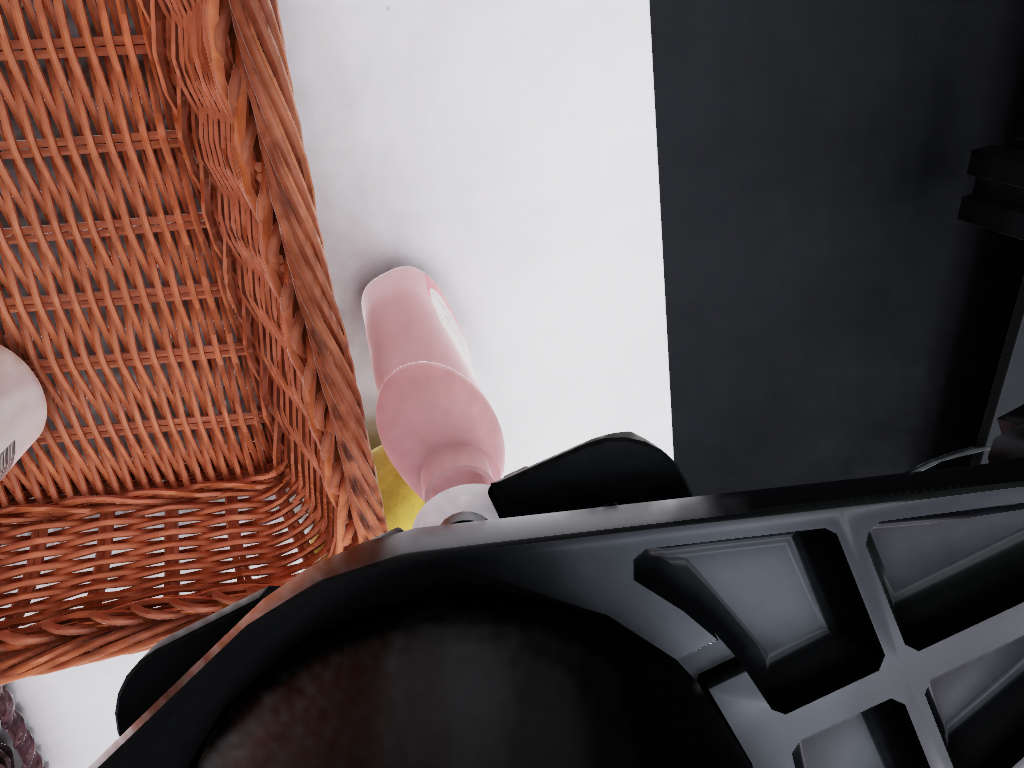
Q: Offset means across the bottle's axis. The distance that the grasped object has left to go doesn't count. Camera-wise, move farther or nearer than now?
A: Farther
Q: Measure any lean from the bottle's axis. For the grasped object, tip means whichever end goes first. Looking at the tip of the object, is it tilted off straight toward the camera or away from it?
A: Away
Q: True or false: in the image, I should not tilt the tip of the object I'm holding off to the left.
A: False
